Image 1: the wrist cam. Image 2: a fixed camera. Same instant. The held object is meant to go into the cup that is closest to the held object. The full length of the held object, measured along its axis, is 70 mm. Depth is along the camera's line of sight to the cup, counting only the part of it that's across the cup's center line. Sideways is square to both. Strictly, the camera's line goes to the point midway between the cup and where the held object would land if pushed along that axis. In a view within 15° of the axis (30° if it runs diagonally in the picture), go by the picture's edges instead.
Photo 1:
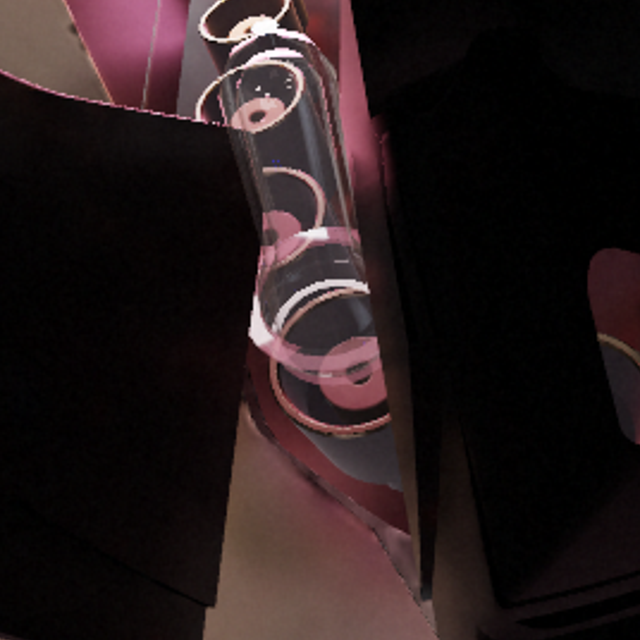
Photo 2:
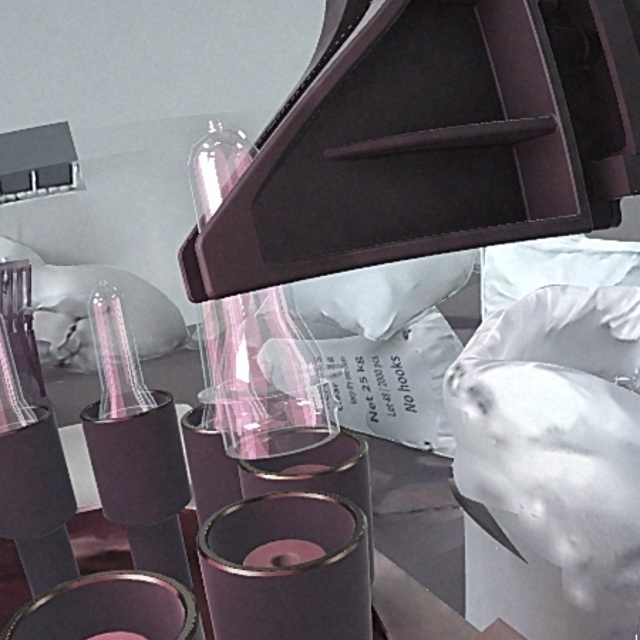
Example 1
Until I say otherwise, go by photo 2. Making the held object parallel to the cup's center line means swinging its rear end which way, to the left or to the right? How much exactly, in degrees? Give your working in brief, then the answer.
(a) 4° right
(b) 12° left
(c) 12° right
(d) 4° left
Leading end at (282, 440)
50 mm back along its center line: (234, 211)
If it were straight, that would be at (251, 206)
The difference has a component of 17.6 px to the left
At about 4.96 px/mm, that's 17.6 / 4.96 = 3.5 mm
Its rear end leans asin(3.5 / 50) = 4° that way, so its leading end points to the right
Answer: a
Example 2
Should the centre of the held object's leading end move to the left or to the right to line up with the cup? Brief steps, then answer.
Leading end at (282, 440), cup at (280, 526)
Gap along the axis ≈ 19.5 mm
Pushed straight in, it lands at (292, 519)
Its miss has a component of 12.0 px to the right
Scale that way ≈ 4.39 px/mm
Offset = 12.0 / 4.39 = 2.7 mm
Answer: Left
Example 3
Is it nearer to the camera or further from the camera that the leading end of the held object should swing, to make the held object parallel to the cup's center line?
Further
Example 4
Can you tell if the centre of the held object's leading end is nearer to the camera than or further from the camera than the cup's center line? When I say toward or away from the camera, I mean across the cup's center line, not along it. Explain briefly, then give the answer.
Photo 2: leading end at (282, 440), cup at (280, 526)
Photo 1: leading end at (334, 329), cup at (349, 356)
Let g be the gap along the axis, d the offset away from photo 2's camera, and s the offset to the right in photo 2
s ≈ 2.7 mm
In photo 2 it looks 18.4 mm out along the axis: 0.88 g + 0.47 d = 18.4
In photo 1 it looks 6.3 mm out along the axis: 0.48 g - 0.56 d - 0.67 s = 6.3
Solving: g = 19.6 mm, d = 2.4 mm
Answer: Further
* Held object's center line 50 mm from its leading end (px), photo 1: (290, 147)
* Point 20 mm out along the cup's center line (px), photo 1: (326, 315)
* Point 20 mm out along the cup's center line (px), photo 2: (270, 443)
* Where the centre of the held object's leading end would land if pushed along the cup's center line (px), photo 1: (357, 368)
